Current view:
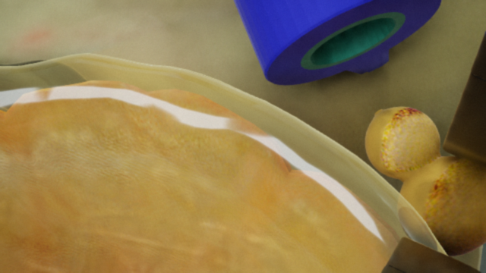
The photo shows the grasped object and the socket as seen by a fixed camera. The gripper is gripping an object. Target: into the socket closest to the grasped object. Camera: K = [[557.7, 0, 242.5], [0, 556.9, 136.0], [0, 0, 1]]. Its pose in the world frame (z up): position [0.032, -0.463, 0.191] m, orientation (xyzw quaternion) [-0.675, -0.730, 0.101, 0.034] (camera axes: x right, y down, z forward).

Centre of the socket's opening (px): (352, 42)
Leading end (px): (378, 111)
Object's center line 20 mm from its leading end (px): (424, 172)
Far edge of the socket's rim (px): (357, 53)
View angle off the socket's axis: 73 degrees
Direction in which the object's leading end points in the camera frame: [-0.52, -0.80, 0.30]
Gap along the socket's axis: 21.3 mm
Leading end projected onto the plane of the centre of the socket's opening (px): (346, 42)
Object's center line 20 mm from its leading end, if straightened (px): (409, 181)
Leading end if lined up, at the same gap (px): (383, 111)

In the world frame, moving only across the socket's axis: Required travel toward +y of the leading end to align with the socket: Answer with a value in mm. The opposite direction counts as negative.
1.8

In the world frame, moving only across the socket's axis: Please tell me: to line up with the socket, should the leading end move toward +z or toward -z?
-z

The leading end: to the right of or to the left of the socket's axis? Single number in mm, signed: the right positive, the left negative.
-1.3

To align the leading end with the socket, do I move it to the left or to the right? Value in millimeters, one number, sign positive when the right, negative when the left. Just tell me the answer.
1.3

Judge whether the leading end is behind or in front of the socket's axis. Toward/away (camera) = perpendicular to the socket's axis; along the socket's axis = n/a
In front

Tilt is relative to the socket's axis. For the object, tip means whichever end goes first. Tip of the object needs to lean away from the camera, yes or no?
No

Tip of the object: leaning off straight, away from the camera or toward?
Away

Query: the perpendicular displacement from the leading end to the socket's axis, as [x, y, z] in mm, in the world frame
[-0.9, 1.8, -2.7]

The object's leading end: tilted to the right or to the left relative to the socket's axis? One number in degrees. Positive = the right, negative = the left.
-12

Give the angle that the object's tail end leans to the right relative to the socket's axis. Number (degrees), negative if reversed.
12

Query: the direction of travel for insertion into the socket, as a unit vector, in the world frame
[-0.90, -0.44, 0.00]

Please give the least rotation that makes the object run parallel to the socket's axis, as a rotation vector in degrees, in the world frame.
[-2, 5, -11]
